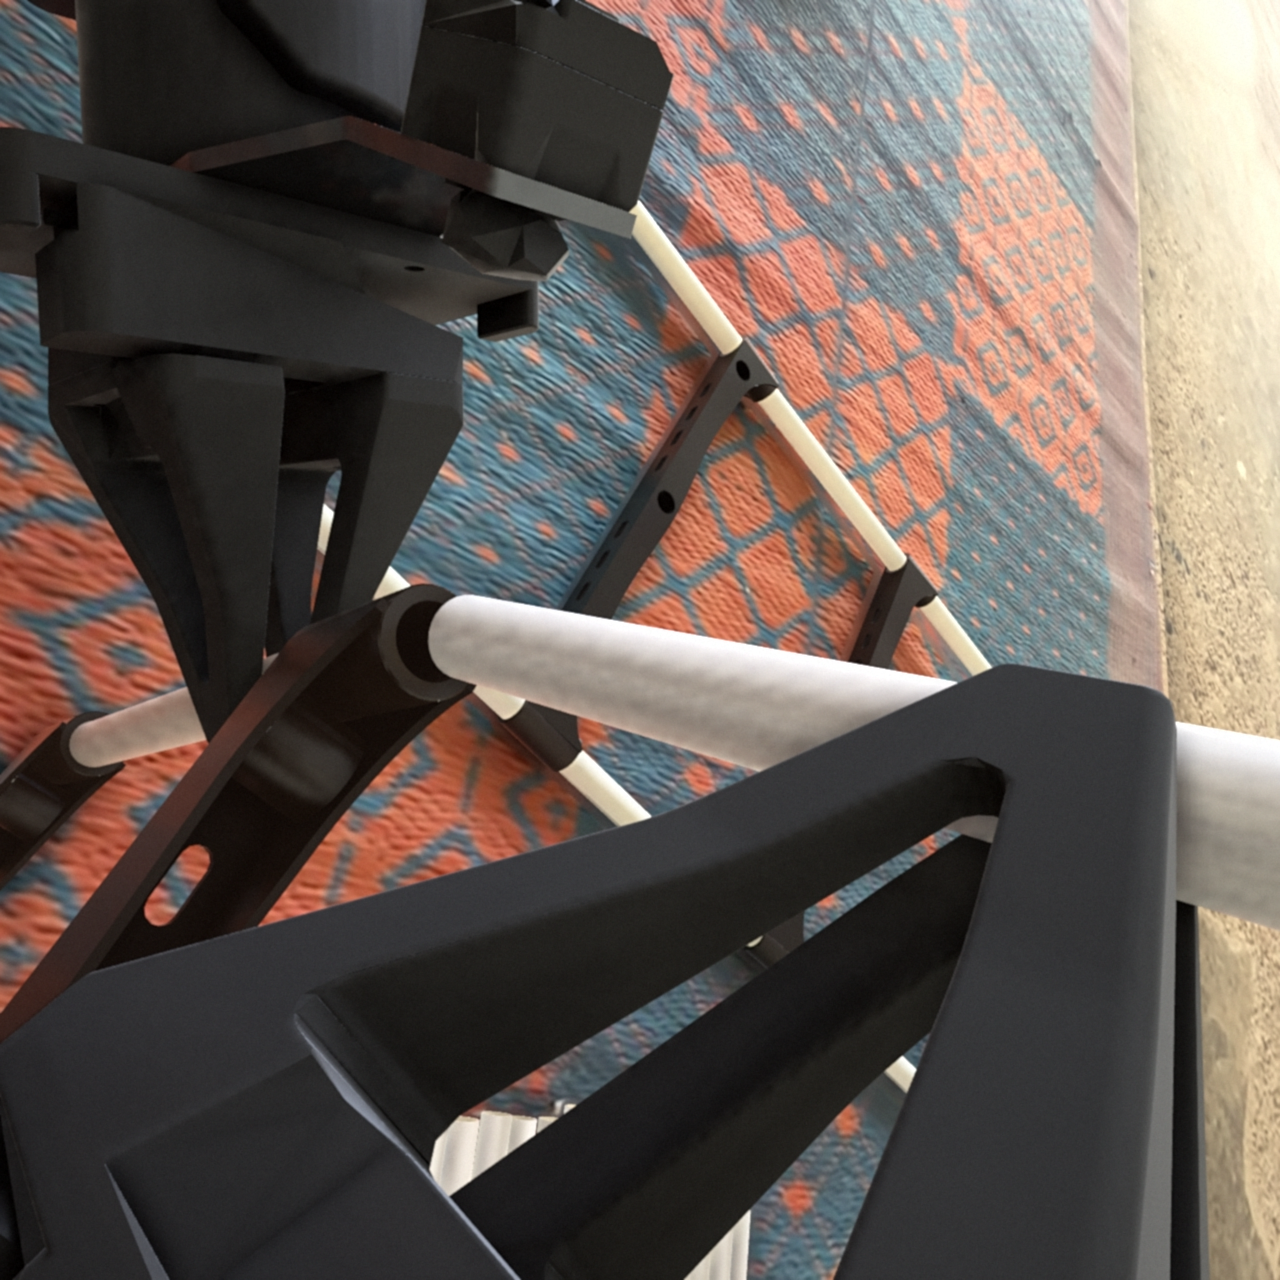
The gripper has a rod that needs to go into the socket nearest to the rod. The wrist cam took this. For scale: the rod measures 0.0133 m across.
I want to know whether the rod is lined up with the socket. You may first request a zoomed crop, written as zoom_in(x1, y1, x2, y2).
zoom_in(300, 430, 610, 740)
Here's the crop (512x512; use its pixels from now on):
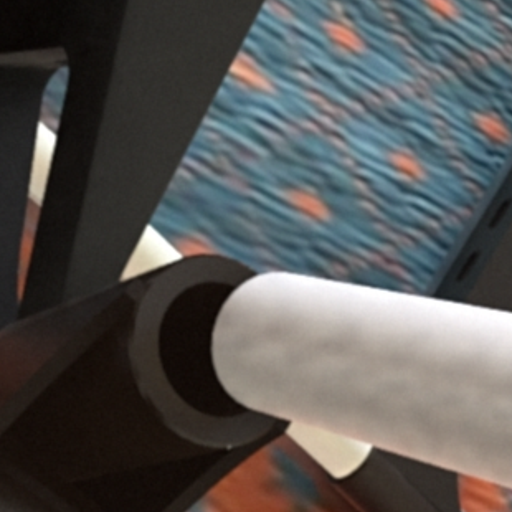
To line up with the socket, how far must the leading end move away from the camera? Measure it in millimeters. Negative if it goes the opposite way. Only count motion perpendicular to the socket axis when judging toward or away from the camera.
-1.3
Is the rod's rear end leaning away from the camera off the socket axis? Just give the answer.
no
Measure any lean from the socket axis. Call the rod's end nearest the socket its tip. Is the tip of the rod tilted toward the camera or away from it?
away
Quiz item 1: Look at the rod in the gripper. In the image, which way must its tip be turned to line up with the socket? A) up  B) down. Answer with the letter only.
B
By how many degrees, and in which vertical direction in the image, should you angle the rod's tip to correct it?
16° down
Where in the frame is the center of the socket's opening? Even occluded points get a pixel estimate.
[219, 349]
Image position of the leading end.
[274, 342]
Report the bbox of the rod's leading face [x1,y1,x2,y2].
[212, 272, 333, 410]
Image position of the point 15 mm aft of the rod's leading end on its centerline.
[363, 363]
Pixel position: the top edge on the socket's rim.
[197, 282]
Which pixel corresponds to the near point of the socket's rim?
[161, 366]
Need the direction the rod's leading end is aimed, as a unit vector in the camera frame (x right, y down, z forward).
[-0.66, -0.13, 0.74]
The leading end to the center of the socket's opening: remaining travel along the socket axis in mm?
7.4 mm
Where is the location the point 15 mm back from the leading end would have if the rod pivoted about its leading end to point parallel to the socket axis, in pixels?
[369, 313]
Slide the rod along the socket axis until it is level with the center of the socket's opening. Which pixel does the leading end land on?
[232, 354]
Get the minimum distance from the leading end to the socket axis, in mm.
1.6 mm
